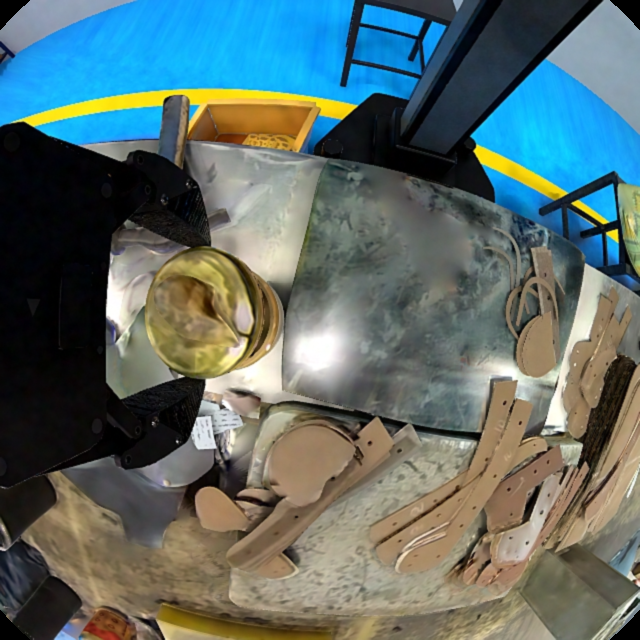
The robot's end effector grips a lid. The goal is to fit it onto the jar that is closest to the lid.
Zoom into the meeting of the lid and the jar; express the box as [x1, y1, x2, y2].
[100, 190, 340, 430]
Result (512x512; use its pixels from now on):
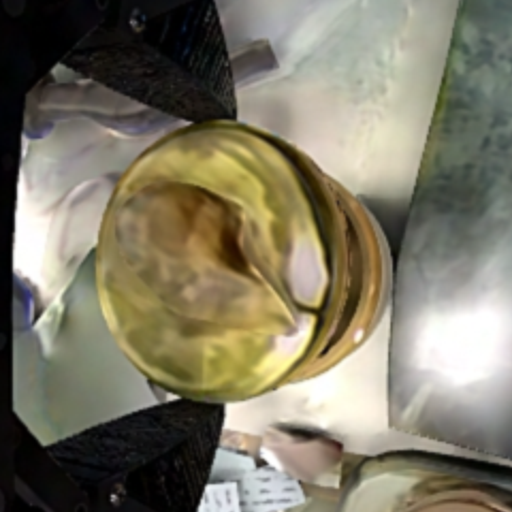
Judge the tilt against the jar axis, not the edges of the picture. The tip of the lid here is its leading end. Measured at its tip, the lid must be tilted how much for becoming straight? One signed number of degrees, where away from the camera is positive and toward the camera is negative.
+9°
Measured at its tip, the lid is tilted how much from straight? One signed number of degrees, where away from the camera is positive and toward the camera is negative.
-9°
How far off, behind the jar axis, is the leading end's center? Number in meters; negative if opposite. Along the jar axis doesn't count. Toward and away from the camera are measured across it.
0.0042
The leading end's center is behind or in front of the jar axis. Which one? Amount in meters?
Behind, 0.0042 m
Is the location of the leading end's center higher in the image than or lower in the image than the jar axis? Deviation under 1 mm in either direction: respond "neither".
Higher
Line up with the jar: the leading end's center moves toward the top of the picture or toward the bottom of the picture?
Down
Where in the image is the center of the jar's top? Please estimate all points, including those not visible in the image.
(258, 272)
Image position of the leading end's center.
(219, 261)
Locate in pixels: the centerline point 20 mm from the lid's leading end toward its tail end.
(187, 260)
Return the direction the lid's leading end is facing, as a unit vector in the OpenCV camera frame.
[0.09, 0.00, 1.00]
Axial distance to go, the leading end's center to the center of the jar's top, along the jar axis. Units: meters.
Unclear at this size: about 0.0110 to 0.0340 m. A closer look would settle it.
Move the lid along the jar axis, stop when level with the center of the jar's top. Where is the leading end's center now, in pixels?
(247, 263)
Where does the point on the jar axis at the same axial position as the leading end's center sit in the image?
(232, 271)
